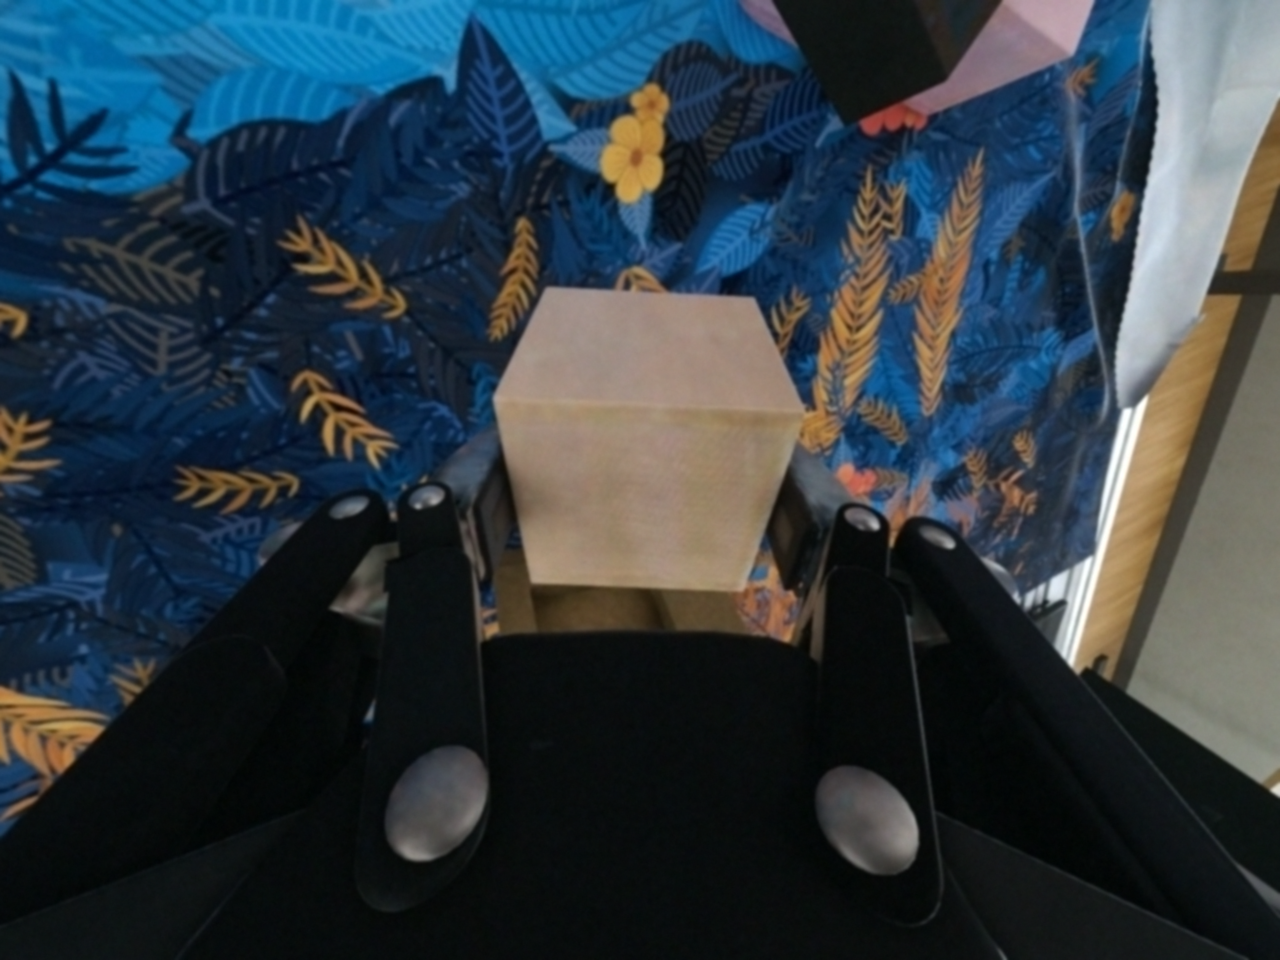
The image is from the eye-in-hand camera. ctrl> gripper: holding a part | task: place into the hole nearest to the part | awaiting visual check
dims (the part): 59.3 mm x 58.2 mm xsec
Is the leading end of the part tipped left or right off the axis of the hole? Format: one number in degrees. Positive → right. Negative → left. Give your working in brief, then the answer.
Leading end at (639, 512)
50 mm back along its center line: (648, 374)
If it were straight, that would be at (671, 380)
The difference has a component of 24.5 px left
At about 4.01 px/mm, that's 24.5 / 4.01 = 6.1 mm
Its back end leans asin(6.1 / 50) = 7° that way, so its leading end points right
Answer: 7

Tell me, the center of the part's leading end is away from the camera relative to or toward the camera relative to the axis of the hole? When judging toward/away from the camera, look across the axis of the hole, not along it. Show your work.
Leading end at (639, 512), hole at (609, 631)
Gap along the axis ≈ 81.8 mm
Pushed straight in, it lands at (610, 630)
Its miss has a component of 1.5 px away from the camera
Scale that way ≈ 2.08 px/mm
Offset = 1.5 / 2.08 = 0.7 mm
Answer: Away

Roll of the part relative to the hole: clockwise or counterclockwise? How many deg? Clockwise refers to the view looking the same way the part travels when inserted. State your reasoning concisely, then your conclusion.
Across its leading end, its midline runs from (548, 508) to (730, 516)
Matched to the hole, that would run from (548, 532) to (721, 494)
So it's rolled about 20° clockwise
Answer: Clockwise, 20 degrees

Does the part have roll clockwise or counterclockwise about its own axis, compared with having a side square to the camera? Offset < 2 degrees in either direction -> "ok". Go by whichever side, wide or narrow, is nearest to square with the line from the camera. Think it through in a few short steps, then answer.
Across its leading end, its midline runs from (548, 508) to (730, 516)
Square to the camera, that would run from (548, 506) to (730, 517)
So it's rolled about 1° counterclockwise
Answer: ok

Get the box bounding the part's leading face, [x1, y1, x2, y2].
[530, 451, 743, 592]

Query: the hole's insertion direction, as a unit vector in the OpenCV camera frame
[-0.16, 0.70, 0.69]

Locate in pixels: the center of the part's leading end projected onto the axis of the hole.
(638, 513)

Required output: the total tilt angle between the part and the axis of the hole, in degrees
7 degrees
